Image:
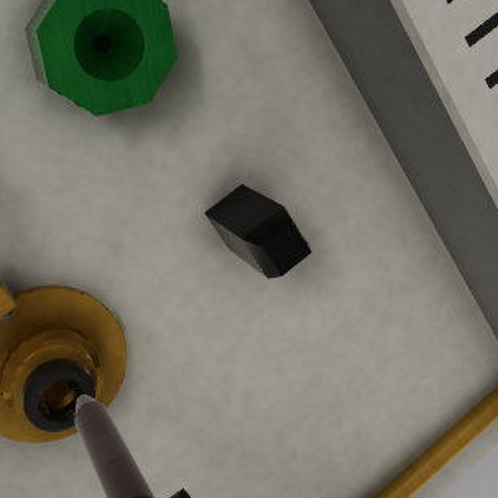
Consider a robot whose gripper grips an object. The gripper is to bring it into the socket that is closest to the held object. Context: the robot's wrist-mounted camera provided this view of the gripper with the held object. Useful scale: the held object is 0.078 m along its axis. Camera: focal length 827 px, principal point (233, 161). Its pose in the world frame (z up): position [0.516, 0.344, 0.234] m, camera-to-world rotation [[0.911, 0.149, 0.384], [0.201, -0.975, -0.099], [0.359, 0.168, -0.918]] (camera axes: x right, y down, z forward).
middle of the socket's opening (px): (60, 400)
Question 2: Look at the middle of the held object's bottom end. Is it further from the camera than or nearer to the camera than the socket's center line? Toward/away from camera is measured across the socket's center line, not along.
nearer
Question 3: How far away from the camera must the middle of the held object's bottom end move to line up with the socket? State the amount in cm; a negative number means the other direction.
0.19
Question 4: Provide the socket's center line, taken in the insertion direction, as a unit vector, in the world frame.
[0.00, 0.00, -1.00]
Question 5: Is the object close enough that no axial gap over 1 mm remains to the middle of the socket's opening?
no
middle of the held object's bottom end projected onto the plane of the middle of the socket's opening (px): (76, 385)
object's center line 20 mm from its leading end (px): (99, 433)
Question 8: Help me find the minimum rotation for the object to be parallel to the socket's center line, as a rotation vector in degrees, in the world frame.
[5, 2, 0]
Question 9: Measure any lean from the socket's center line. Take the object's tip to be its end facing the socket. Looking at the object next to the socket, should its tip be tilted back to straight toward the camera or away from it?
Its tip should be tilted back toward the camera.
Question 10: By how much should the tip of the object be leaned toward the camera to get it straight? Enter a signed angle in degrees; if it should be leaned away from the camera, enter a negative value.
5°
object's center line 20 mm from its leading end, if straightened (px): (101, 441)
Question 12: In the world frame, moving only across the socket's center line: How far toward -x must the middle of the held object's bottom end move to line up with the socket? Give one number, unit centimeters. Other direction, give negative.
0.32
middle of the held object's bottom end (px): (83, 401)
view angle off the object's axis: 22 degrees
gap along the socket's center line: 0.92 cm
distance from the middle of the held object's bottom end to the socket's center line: 0.52 cm
